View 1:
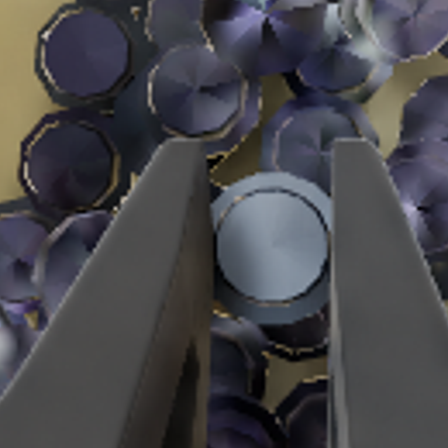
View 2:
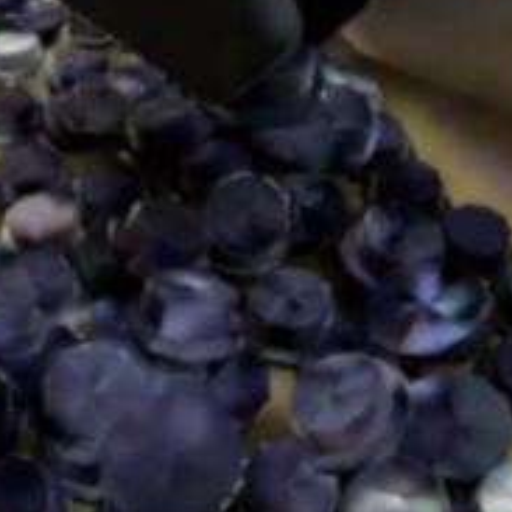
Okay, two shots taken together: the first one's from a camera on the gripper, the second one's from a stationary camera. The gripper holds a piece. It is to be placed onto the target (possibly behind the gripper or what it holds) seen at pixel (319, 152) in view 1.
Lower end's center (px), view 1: (273, 249)
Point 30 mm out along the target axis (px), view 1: (320, 151)
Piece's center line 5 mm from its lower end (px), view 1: (271, 246)
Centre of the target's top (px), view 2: (289, 295)
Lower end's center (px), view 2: (260, 87)
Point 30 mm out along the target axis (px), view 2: (302, 63)
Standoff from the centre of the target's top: 22 mm
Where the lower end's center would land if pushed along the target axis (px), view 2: (258, 241)
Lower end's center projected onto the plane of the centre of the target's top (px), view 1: (281, 234)

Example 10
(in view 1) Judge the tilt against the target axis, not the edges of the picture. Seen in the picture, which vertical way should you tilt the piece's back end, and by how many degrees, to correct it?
Down, 7°

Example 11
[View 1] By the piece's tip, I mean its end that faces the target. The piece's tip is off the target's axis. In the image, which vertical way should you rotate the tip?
Up

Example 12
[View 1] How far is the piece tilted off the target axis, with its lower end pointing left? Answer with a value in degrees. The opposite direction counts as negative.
0

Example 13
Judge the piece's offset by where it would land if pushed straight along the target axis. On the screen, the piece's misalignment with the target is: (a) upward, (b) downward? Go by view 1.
(b) downward

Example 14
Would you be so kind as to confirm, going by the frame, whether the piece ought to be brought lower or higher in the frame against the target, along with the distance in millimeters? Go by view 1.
Higher, 8 mm

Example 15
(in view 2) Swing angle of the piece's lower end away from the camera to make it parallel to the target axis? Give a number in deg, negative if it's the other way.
-5

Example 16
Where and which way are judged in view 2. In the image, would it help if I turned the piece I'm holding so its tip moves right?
Yes
